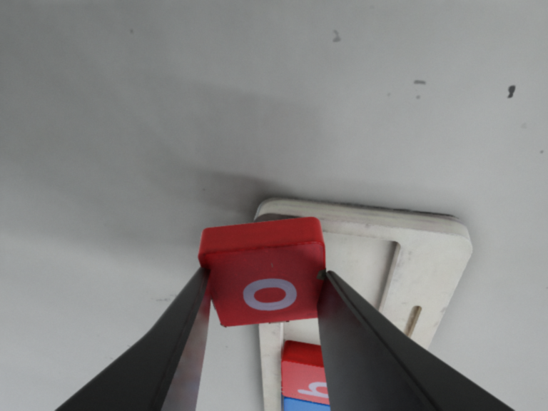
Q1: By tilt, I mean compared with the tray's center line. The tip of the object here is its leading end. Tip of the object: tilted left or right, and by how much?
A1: Left by 13.0°
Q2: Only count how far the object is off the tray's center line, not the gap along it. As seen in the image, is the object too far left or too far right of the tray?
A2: Too far left
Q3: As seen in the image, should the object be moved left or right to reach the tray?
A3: Right
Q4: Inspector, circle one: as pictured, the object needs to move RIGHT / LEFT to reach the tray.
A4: Right
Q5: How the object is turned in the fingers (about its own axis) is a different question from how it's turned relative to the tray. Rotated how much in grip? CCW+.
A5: +12.3°
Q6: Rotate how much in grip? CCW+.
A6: -12.3°
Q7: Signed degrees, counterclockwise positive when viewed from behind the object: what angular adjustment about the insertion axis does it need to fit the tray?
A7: -5.7
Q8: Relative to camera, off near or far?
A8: Near
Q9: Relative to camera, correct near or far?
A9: Far
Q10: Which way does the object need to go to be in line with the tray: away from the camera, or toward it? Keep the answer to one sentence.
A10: It needs to go away from the camera.
